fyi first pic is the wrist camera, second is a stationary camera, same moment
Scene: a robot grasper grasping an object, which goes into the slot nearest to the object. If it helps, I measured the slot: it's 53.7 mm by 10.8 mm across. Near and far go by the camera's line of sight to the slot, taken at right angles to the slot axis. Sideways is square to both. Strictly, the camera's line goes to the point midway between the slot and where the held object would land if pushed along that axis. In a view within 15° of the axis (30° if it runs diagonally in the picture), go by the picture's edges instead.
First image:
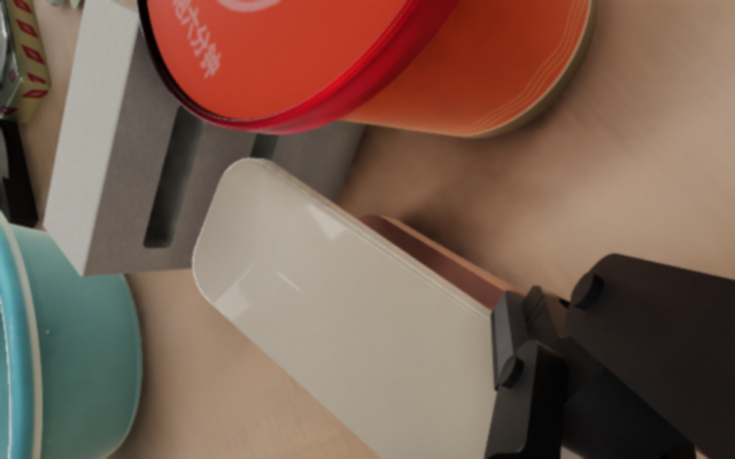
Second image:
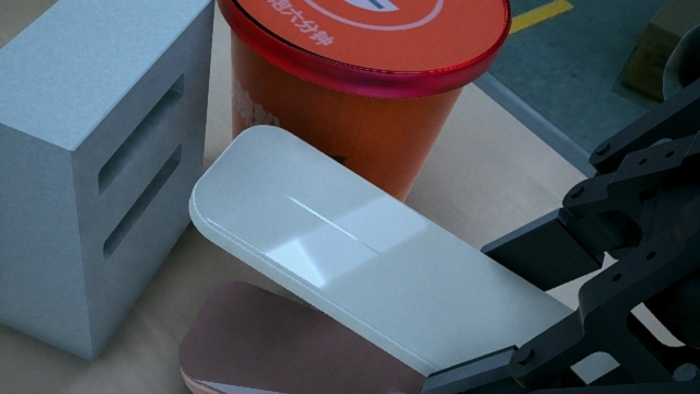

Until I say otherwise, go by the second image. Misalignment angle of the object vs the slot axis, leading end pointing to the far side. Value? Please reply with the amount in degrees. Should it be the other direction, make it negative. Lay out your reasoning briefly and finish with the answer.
If it were straight, the object would be seen about 75° from end-on
It's seen about 79° from end-on
Its back end leans 79 - 75 = 4° to the far side, so its leading end points to the near side
Final answer: -4
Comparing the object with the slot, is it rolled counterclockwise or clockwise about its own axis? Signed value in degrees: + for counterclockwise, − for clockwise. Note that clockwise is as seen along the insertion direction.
-1
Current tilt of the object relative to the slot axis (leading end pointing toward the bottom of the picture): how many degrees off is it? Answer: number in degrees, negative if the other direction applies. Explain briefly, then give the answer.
Leading end at [217, 160]
50 mm back along its center line: [352, 245]
If it were straight, that would be at [365, 219]
The difference has a component of 29.7 px toward the bottom of the picture
At about 3.22 px/mm, that's 29.7 / 3.22 = 9.2 mm
Its back end leans asin(9.2 / 50) = 11° that way, so its leading end points toward the top of the picture
Final answer: -11
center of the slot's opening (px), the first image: [174, 180]
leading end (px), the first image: [213, 213]
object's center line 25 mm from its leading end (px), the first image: [266, 256]
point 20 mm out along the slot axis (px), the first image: [203, 204]
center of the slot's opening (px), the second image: [144, 130]
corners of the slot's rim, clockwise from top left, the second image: [184, 70], [183, 94], [99, 197], [97, 172]
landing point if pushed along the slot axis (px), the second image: [143, 131]
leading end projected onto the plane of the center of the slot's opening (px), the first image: [174, 181]
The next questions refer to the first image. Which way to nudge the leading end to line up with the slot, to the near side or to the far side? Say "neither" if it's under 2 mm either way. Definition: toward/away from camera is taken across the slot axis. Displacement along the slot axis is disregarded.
neither
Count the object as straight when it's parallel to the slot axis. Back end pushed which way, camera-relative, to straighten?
Toward the camera.
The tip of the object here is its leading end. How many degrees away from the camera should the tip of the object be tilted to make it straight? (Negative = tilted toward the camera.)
11°
